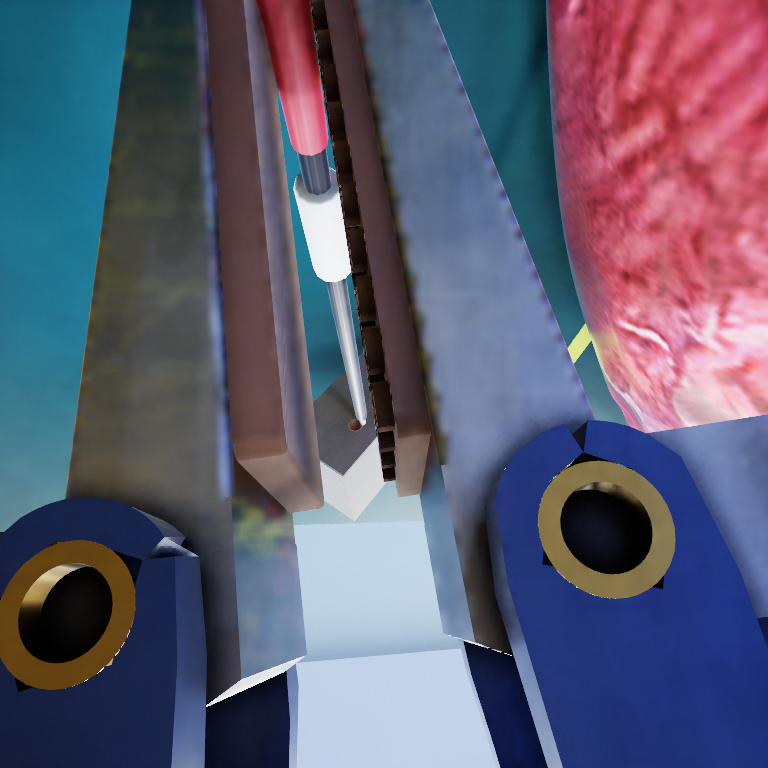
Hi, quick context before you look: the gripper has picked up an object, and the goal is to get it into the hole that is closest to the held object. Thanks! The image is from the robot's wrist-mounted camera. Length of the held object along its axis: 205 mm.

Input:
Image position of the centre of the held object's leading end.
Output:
[362, 422]
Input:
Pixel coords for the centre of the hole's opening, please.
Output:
[355, 425]
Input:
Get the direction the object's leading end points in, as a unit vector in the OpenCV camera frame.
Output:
[0.01, 0.31, 0.95]
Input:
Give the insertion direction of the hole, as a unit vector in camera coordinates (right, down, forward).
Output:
[0.07, 0.61, 0.79]
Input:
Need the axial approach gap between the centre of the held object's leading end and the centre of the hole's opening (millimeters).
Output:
1 mm
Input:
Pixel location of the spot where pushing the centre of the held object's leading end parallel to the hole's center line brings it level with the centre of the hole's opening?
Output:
[363, 424]
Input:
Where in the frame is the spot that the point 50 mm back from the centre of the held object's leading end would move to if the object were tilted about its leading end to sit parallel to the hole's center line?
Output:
[347, 334]
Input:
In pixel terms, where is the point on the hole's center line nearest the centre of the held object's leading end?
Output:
[355, 423]
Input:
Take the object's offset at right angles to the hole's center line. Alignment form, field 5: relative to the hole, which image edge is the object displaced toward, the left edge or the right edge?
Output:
Right edge
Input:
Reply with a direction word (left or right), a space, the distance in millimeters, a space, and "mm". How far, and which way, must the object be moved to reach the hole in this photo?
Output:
left 3 mm
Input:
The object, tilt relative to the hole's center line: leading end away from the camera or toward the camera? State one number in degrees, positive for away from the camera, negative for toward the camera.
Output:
+19.6
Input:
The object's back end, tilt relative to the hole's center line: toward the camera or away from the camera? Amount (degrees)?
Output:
Toward, 19.6 degrees
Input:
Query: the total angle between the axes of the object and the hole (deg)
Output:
19.6 degrees
